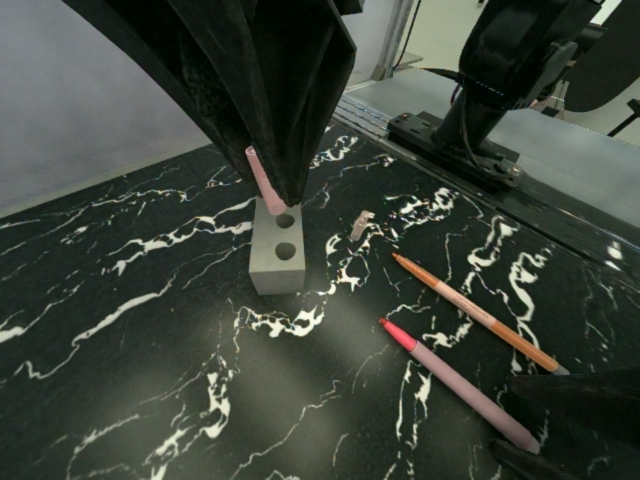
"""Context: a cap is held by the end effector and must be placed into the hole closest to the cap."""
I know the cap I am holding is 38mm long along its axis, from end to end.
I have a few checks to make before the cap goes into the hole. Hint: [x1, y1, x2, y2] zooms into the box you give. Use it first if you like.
[220, 150, 340, 270]
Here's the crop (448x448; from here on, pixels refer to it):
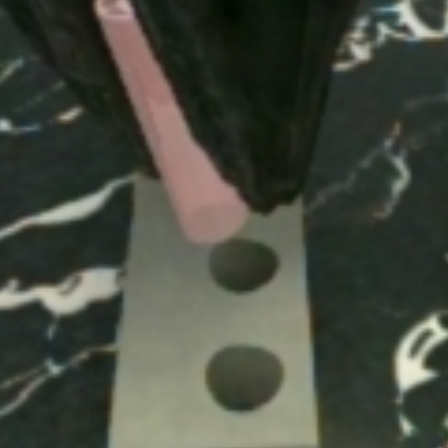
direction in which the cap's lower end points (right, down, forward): [0.09, 0.66, 0.75]
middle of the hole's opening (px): [242, 264]
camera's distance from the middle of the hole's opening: 14.8 cm
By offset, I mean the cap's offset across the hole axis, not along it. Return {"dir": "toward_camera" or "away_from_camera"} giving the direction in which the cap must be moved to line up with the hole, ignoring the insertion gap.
{"dir": "away_from_camera"}
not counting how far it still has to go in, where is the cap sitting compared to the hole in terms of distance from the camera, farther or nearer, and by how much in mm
nearer, 6.1 mm
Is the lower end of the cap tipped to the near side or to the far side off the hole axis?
near side
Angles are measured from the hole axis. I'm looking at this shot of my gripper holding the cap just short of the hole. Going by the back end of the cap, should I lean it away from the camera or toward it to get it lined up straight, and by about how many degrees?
Toward the camera, 9°
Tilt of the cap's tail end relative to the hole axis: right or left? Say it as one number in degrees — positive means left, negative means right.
11
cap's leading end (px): [214, 221]
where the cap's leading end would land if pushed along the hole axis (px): [221, 290]
